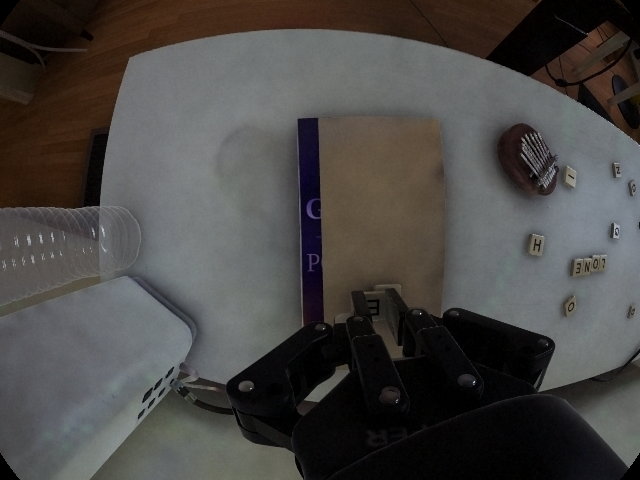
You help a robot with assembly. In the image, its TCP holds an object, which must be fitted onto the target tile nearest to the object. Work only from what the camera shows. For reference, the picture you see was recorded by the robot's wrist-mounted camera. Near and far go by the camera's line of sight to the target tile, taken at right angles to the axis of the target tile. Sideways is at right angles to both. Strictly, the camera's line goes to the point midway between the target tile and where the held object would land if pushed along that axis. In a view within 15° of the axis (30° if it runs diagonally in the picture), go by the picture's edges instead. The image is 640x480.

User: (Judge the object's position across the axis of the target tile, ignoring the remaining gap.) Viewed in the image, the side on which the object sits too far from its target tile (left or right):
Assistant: Left

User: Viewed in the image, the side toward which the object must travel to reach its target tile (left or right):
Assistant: Right
